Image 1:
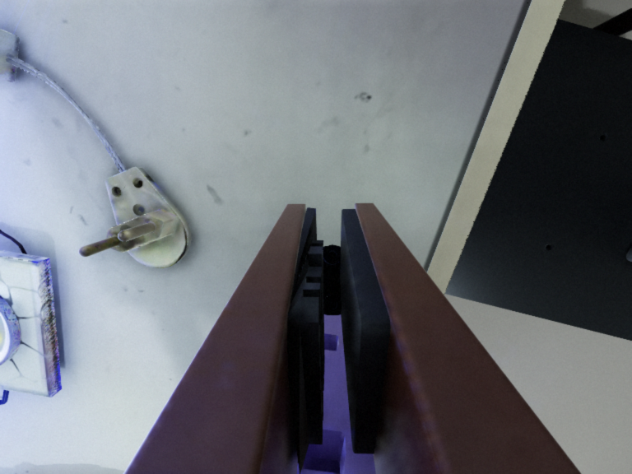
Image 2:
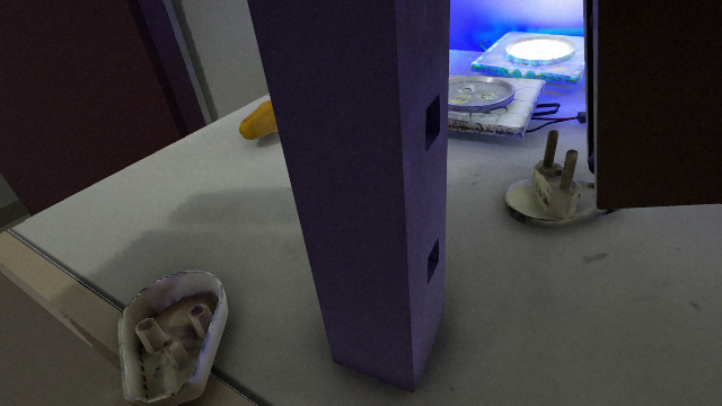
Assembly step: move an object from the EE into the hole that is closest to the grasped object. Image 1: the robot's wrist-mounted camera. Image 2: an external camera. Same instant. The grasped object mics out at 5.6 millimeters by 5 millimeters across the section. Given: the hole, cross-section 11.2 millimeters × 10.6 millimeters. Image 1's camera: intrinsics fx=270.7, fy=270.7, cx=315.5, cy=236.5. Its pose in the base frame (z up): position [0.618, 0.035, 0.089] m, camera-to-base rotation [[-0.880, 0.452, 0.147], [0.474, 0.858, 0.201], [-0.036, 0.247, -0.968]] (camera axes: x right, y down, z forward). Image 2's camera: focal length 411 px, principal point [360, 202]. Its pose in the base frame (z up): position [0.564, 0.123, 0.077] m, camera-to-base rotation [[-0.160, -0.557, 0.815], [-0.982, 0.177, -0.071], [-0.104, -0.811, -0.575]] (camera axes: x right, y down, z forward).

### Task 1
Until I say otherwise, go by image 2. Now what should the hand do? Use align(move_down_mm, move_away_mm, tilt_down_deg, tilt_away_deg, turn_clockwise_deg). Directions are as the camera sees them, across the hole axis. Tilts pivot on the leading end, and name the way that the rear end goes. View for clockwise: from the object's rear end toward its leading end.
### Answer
align(-3.8, -4.5, -20, -19, 0)

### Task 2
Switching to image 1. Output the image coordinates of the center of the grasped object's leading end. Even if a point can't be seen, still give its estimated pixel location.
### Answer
[332, 315]

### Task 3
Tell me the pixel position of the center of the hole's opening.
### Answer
[324, 448]

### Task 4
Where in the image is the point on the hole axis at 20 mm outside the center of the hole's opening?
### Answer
[334, 384]

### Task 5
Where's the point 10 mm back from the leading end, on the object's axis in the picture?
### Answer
[332, 273]

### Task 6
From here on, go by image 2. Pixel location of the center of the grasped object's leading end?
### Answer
[594, 157]

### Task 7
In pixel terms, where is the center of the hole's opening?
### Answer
[433, 122]

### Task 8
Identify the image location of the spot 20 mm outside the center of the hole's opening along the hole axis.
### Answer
[522, 131]

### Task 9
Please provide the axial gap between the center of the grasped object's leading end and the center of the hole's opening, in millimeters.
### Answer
34.8

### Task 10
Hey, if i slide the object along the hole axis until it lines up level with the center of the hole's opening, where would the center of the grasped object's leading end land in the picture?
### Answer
[436, 138]

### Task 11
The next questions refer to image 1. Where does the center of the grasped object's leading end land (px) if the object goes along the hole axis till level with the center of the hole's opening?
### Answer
[315, 427]
